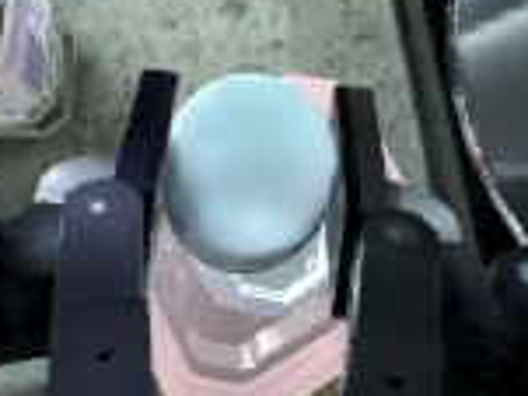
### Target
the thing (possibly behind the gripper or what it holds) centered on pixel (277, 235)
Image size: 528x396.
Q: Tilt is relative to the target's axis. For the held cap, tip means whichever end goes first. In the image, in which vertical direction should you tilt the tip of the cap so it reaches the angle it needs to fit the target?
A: Up
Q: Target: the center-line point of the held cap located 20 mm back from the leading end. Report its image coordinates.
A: (251, 166)
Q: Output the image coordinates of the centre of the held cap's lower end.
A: (246, 182)
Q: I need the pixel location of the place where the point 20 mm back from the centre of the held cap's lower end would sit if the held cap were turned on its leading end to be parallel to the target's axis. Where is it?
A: (248, 175)
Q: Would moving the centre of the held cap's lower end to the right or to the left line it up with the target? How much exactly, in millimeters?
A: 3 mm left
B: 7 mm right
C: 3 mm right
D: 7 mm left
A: B
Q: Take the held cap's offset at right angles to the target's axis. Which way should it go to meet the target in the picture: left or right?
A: Right
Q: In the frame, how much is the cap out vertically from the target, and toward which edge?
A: 9 mm, toward the top edge
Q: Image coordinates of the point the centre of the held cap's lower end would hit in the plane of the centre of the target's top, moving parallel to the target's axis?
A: (244, 190)
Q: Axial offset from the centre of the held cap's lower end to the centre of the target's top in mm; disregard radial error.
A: Hard to tell when looking along the axis: probably 20 to 43 mm. A side view would help.
